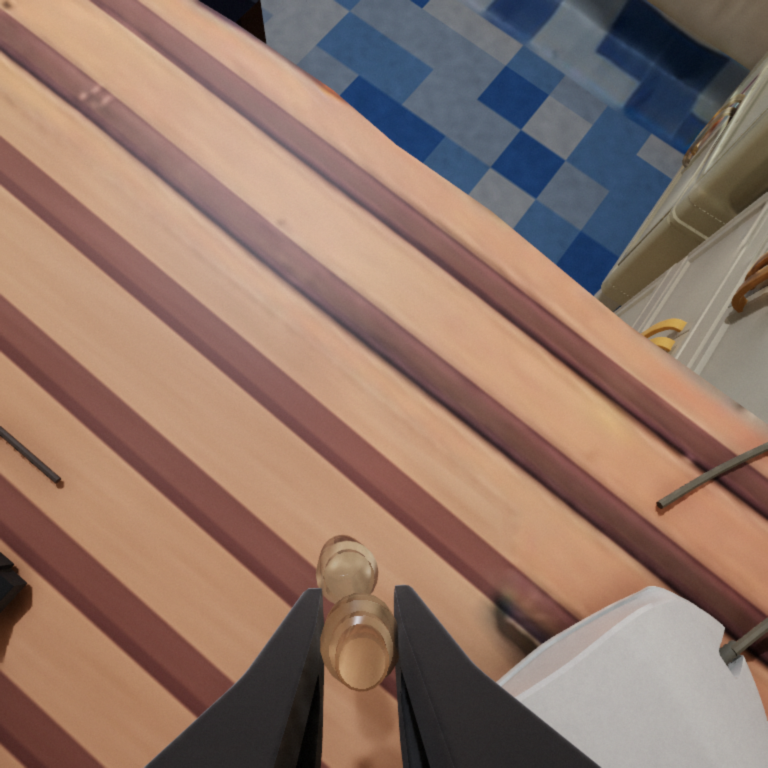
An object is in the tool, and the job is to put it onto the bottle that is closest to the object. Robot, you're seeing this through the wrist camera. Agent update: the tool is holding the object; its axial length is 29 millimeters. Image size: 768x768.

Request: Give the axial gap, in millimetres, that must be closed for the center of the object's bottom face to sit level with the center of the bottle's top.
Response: Hard to tell when looking along the axis: roughly 0 to 7 mm. A side view would help.
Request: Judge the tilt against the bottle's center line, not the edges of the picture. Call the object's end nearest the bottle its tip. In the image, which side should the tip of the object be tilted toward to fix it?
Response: Left
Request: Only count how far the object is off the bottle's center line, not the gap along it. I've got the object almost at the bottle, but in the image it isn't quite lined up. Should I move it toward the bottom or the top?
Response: top
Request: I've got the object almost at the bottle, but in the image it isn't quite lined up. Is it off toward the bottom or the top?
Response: bottom
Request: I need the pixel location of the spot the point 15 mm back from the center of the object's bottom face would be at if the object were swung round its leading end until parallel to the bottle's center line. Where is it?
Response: (364, 647)
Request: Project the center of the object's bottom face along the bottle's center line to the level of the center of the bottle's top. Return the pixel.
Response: (358, 626)
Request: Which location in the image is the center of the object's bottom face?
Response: (360, 630)
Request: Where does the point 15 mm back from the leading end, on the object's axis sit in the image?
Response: (360, 645)
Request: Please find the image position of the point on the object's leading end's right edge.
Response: (396, 630)
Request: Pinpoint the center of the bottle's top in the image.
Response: (349, 578)
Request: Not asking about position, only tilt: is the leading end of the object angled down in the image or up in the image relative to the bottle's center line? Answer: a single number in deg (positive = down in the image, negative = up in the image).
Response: 2
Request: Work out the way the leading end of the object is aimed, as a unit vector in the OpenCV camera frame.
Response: [-0.05, 0.26, 0.96]
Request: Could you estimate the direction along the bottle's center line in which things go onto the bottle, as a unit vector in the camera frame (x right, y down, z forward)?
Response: [-0.09, 0.23, 0.97]
